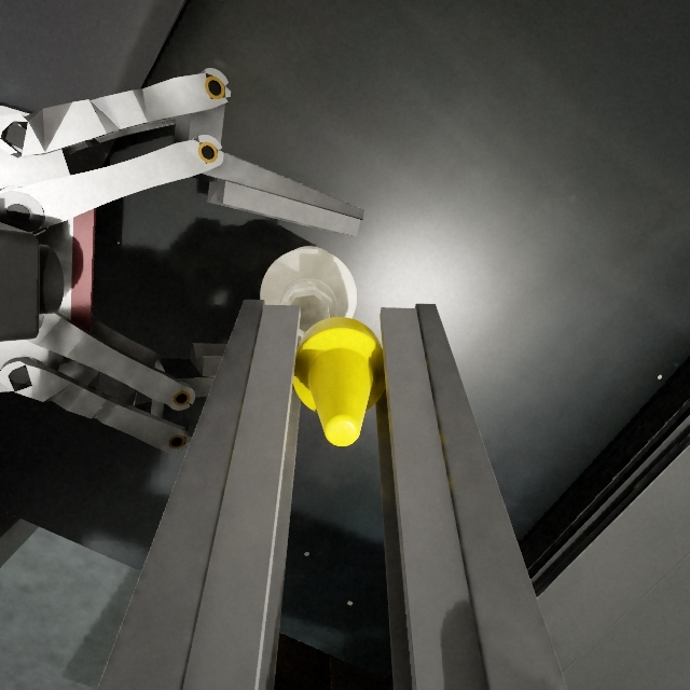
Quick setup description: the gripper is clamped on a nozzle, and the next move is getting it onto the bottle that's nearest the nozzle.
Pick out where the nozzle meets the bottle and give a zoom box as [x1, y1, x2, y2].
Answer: [220, 270, 420, 470]
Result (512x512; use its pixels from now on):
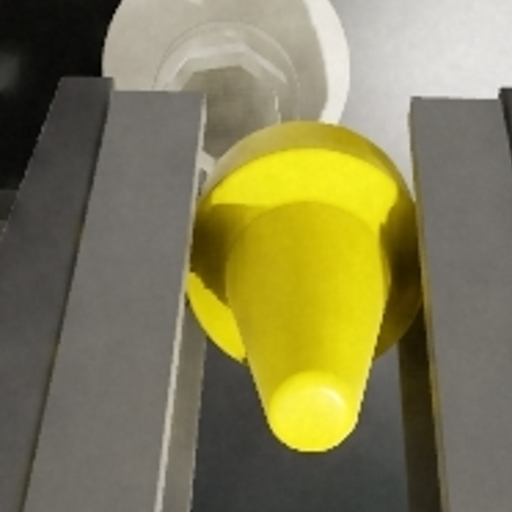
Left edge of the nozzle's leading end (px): (195, 226)

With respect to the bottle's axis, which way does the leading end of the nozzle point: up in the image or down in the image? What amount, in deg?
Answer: Up, 1 deg
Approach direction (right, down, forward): [-0.09, -0.27, 0.96]
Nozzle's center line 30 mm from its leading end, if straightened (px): (341, 374)
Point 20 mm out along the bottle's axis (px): (224, 166)
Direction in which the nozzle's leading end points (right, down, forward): [-0.03, -0.29, 0.96]
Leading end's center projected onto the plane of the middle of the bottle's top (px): (292, 172)

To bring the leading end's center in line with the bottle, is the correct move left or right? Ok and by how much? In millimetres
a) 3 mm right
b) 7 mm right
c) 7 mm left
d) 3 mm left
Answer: c
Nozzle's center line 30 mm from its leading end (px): (311, 383)
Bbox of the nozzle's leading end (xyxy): [196, 118, 414, 325]
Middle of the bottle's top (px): (225, 120)
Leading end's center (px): (305, 225)

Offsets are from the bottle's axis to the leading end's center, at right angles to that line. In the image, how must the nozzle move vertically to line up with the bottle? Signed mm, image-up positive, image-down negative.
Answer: +6 mm

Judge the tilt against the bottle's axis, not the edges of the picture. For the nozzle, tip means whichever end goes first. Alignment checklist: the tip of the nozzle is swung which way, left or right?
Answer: right

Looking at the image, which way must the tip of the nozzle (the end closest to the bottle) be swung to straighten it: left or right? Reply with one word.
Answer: left

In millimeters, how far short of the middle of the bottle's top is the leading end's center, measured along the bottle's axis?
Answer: Can't tell exactly from nearly end-on: about 15 to 27 mm. A look from the side would help.
